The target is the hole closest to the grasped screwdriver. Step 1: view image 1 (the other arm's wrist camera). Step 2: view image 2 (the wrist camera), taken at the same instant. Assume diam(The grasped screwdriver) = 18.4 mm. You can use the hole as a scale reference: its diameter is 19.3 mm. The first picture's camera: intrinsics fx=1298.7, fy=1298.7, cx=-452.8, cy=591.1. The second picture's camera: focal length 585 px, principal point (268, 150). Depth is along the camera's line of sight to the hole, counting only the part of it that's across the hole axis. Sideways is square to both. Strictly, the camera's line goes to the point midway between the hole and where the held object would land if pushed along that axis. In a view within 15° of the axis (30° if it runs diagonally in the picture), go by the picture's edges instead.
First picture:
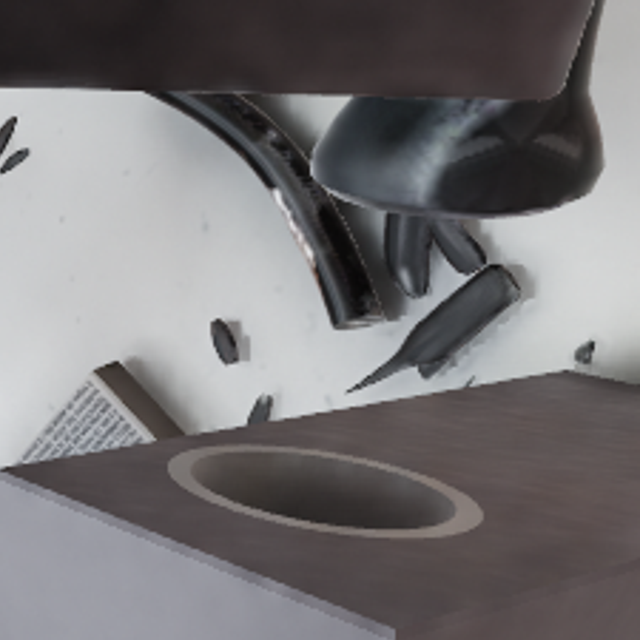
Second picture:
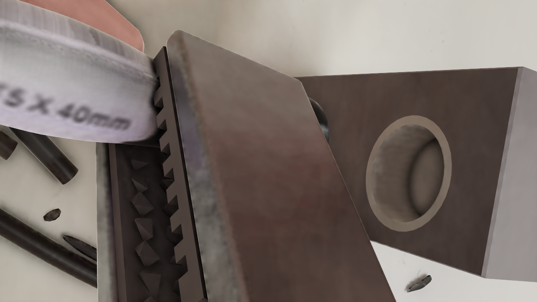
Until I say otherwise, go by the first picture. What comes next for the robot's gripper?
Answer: Swing the grasped screwdriver's rear end 8° farther from the camera, pivoting on its leading end. Shift the grasped screwdriver 2.8 mm left and 3.1 mm closer to the camera. Then push it straight in.
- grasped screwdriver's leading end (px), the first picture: (441, 196)
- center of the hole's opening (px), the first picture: (318, 487)
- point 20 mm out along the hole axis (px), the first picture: (385, 238)
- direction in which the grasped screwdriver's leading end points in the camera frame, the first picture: [0.08, 0.86, 0.50]
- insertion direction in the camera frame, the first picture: [-0.02, 0.91, 0.41]
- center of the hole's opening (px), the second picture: (405, 172)
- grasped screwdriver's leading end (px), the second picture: (297, 147)
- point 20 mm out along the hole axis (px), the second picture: (323, 156)
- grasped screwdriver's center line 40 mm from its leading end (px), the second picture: (88, 87)
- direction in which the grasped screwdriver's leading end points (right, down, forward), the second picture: [0.75, 0.20, 0.62]
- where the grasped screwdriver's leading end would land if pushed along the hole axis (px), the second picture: (391, 166)
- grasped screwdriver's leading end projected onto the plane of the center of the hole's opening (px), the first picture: (359, 483)
